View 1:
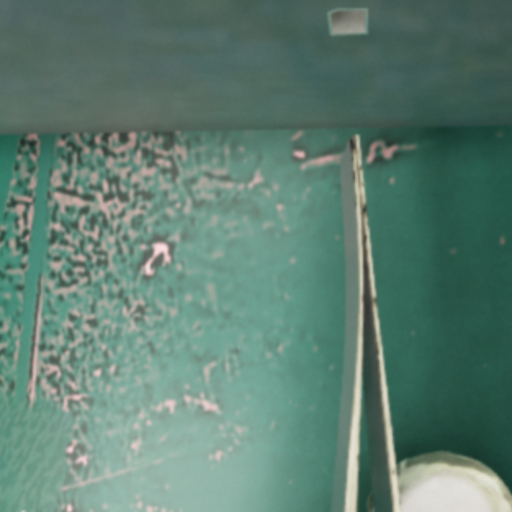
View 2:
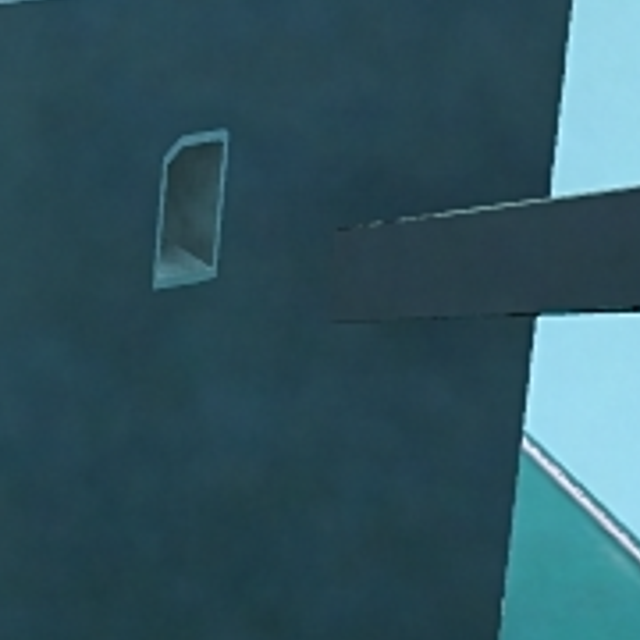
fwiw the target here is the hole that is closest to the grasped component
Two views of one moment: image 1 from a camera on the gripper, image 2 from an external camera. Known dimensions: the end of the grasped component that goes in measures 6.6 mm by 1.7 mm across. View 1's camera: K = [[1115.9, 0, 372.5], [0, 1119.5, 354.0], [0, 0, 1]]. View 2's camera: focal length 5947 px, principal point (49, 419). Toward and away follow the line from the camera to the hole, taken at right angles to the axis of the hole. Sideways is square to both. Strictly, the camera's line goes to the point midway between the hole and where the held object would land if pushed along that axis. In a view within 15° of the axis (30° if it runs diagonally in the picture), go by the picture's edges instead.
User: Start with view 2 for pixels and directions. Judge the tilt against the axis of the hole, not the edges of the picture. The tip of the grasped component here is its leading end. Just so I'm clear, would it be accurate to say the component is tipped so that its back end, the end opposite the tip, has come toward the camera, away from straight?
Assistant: Yes
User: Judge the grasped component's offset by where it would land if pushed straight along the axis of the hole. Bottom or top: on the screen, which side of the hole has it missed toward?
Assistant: top
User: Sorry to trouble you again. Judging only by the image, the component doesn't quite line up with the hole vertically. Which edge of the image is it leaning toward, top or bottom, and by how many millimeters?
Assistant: Top, 1 mm
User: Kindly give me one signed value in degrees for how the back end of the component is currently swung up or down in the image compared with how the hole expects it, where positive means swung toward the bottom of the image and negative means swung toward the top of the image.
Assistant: -19°
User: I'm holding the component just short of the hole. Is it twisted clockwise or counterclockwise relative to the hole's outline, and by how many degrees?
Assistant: Clockwise, 15 degrees.
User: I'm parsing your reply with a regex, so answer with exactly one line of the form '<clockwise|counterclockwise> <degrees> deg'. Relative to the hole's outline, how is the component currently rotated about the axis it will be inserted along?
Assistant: clockwise 15 deg
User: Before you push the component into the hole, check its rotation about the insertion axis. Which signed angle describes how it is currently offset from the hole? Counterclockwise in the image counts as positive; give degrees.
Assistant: -15°
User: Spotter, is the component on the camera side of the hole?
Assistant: Yes
